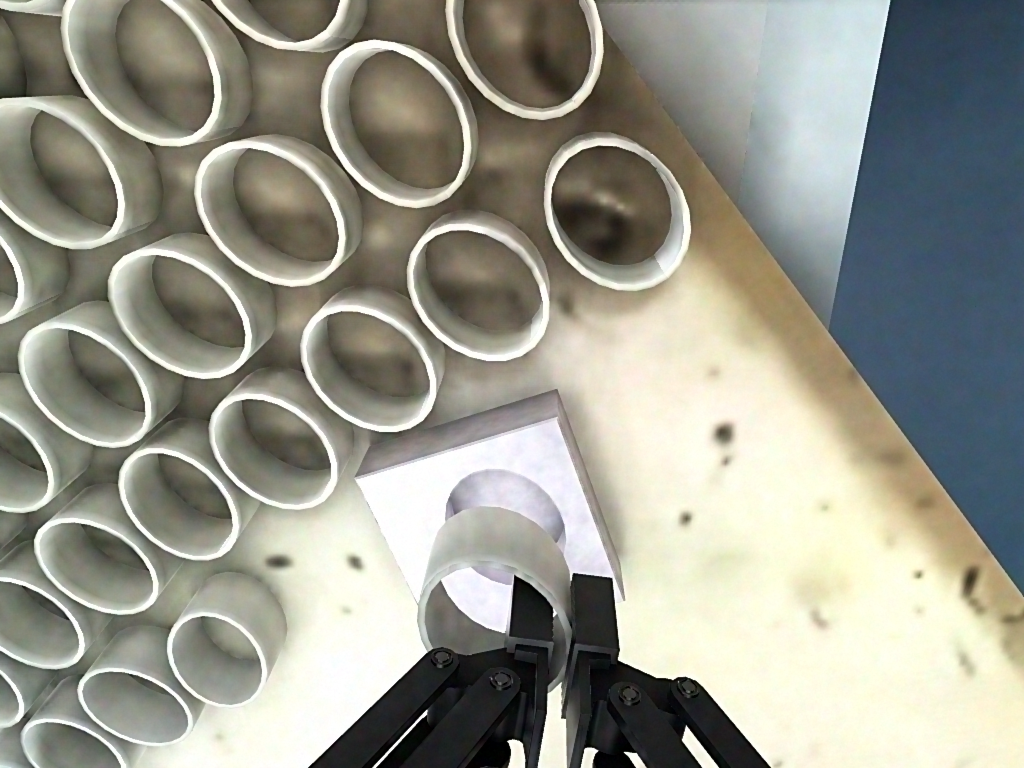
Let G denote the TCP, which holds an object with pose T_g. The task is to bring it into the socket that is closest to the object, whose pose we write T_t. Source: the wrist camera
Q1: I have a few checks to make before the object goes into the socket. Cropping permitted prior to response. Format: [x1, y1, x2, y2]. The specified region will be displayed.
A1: [260, 200, 720, 660]
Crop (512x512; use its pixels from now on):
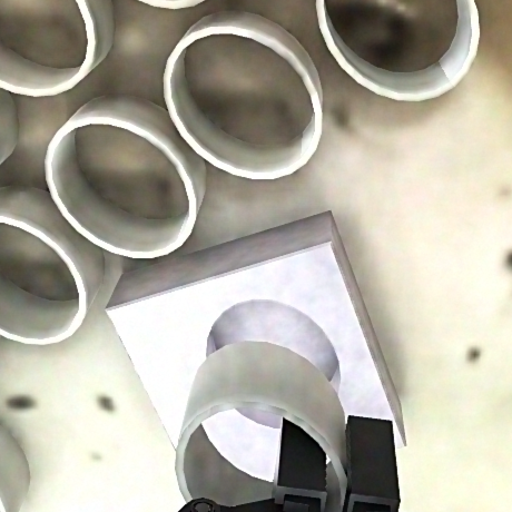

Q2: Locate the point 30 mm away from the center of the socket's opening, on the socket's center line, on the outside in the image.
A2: [264, 454]

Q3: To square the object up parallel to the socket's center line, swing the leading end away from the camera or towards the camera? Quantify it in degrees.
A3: 0.3 deg away

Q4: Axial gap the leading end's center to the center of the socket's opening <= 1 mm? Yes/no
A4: no

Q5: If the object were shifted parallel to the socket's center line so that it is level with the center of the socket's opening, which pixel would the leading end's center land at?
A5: [277, 326]

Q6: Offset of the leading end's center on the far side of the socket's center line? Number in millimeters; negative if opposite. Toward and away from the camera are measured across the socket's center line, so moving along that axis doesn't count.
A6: -10.5

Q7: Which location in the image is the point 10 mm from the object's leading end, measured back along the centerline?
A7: [265, 452]

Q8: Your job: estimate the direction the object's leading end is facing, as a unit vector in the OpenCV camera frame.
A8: [0.04, -0.39, 0.92]

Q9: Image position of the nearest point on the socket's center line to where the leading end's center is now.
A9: [264, 461]

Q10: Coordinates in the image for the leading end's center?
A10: [268, 416]

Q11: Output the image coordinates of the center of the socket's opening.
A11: [273, 366]

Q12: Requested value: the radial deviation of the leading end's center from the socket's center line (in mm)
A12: 10.5
